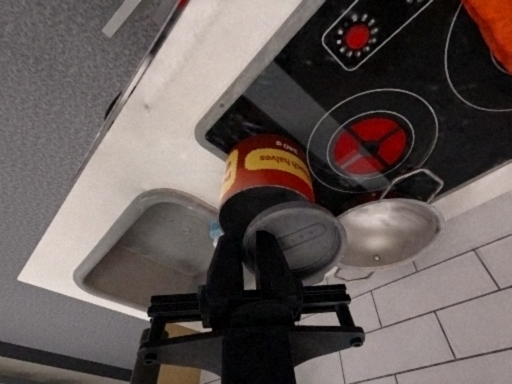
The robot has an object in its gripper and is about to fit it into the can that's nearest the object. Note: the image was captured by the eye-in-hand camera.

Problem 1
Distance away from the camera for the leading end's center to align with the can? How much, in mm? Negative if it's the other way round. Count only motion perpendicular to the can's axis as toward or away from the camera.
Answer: -8
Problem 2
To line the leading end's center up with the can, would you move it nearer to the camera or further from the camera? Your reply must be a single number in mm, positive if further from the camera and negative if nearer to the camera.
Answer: -8
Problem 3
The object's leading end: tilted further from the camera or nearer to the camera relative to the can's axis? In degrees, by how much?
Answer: further, 9°
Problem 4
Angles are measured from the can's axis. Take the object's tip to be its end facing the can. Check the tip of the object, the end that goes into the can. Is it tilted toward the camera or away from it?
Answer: Away from it
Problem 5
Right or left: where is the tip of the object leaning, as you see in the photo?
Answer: left
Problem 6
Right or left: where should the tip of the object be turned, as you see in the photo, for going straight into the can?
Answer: right
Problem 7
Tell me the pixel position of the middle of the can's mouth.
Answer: (267, 221)
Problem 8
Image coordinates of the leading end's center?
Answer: (291, 239)
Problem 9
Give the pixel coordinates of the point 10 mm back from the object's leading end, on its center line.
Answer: (294, 250)
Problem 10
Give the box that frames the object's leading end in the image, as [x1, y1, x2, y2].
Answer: [243, 200, 338, 271]
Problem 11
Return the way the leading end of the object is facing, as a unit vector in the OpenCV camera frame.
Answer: [-0.08, -0.56, 0.82]
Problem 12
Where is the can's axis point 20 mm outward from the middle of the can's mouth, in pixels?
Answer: (267, 246)
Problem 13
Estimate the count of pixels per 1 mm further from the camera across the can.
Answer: 1.0
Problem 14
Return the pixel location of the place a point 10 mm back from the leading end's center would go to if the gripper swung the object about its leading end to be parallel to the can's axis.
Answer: (292, 252)
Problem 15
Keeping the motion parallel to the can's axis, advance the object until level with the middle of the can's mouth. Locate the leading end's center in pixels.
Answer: (290, 227)
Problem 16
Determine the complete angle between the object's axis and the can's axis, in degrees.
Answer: 11°
